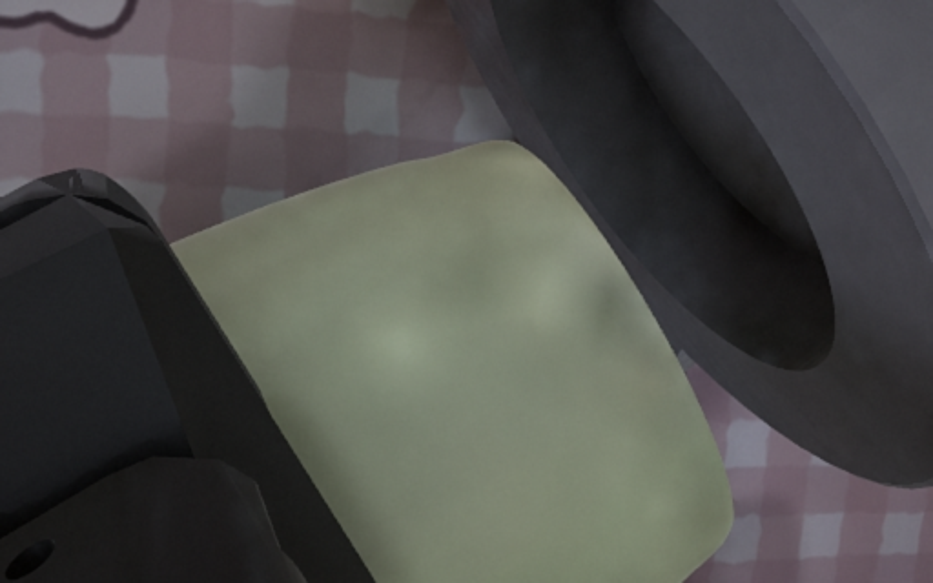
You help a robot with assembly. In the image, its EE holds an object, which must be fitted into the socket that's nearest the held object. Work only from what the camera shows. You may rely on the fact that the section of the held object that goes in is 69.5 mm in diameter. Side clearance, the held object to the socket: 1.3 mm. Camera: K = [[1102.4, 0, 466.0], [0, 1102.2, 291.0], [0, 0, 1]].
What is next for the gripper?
Swing the object's back end 7° down in the image, pivoting on its leading end. Shift the object 16.6 mm up in the image. Then push it straight in.

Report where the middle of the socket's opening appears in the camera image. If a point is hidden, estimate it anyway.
[644, 159]

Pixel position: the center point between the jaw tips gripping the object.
[109, 574]

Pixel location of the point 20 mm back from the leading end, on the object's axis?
[482, 406]

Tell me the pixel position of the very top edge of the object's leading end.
[502, 142]

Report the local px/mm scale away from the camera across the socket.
2.4

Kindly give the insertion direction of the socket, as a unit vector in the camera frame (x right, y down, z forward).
[0.80, -0.58, 0.12]

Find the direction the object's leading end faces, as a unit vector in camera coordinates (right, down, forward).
[0.87, -0.48, 0.09]

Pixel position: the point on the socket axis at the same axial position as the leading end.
[538, 235]

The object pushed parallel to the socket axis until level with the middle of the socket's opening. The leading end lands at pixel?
[716, 255]

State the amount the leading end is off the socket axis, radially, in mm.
16.6
